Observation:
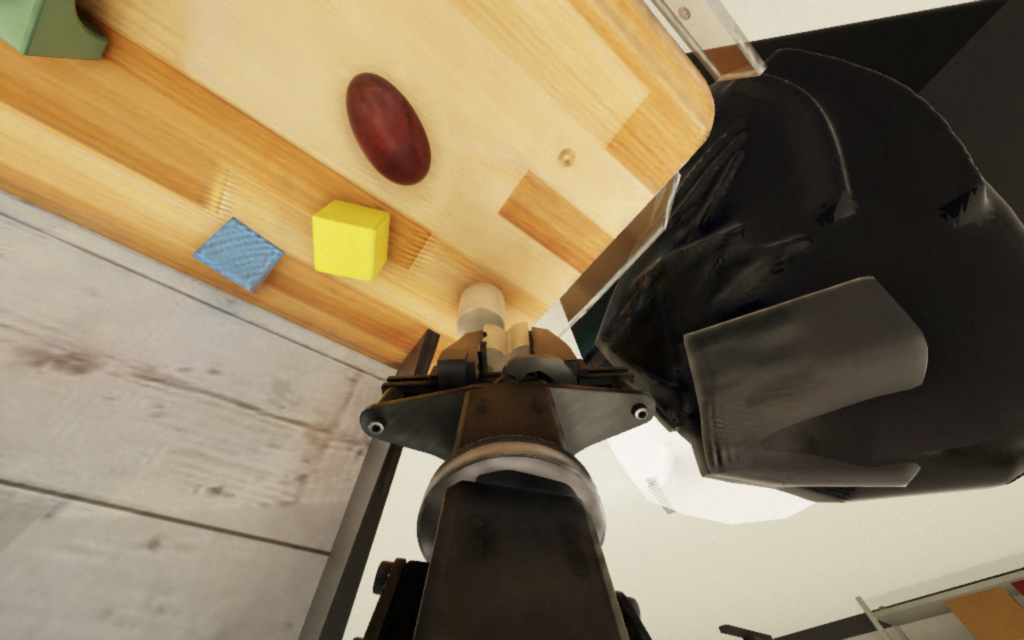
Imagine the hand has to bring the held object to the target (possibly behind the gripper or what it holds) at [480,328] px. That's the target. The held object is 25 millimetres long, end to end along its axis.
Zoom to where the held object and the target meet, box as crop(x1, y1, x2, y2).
crop(430, 230, 590, 390)
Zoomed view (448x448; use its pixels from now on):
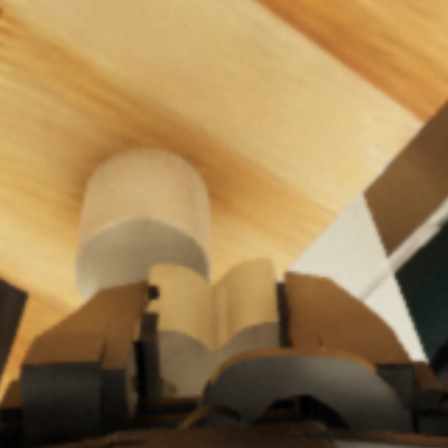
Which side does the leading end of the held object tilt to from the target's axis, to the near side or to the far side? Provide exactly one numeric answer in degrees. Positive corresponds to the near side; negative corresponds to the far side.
-9
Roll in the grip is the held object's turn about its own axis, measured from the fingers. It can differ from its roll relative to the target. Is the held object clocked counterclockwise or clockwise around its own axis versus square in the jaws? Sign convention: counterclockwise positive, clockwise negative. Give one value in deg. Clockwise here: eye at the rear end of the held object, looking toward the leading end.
+2
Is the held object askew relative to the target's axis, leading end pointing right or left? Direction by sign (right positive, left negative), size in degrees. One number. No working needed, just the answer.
+1
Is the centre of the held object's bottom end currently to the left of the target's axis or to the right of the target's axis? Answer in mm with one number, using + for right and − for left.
+15
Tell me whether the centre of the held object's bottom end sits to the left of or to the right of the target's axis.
right
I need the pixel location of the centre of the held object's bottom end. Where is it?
(215, 315)
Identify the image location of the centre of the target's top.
(142, 275)
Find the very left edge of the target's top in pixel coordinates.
(72, 275)
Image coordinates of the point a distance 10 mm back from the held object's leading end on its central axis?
(216, 341)
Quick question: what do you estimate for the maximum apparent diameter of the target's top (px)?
139
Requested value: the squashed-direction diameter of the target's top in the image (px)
110
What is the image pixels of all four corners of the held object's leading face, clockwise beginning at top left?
(148, 264), (274, 255), (279, 364), (160, 372)
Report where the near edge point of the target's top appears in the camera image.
(141, 217)
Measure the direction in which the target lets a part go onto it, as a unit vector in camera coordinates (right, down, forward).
[-0.04, -0.57, 0.82]
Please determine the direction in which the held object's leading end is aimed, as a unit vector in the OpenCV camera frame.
[-0.03, -0.42, 0.91]
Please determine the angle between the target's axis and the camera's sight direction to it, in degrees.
36
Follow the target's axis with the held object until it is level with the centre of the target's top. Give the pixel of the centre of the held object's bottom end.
(213, 275)
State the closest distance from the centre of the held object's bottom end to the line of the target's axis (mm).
15
